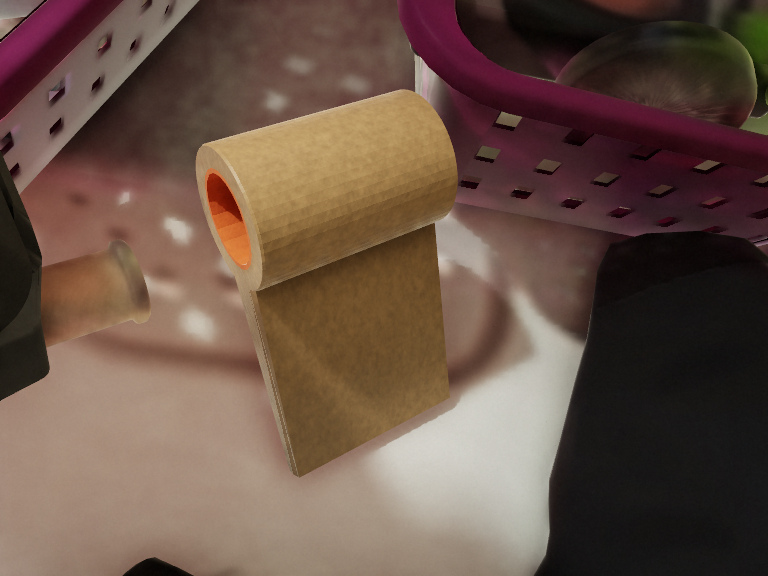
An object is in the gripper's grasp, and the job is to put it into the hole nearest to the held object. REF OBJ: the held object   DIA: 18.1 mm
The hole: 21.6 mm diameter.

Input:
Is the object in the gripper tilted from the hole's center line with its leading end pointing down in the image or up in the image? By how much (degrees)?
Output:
down, 3 degrees

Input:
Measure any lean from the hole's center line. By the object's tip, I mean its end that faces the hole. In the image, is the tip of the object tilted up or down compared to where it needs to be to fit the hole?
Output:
down

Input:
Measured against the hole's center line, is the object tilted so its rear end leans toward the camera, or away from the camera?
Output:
toward

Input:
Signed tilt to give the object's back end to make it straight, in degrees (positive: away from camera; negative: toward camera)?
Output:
+3°
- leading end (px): [135, 279]
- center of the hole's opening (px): [227, 219]
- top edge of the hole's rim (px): [210, 173]
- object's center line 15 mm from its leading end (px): [62, 301]
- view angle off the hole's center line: 74 degrees
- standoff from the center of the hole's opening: 23 mm
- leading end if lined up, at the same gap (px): [125, 253]
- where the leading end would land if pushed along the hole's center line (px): [236, 244]
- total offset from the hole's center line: 6 mm
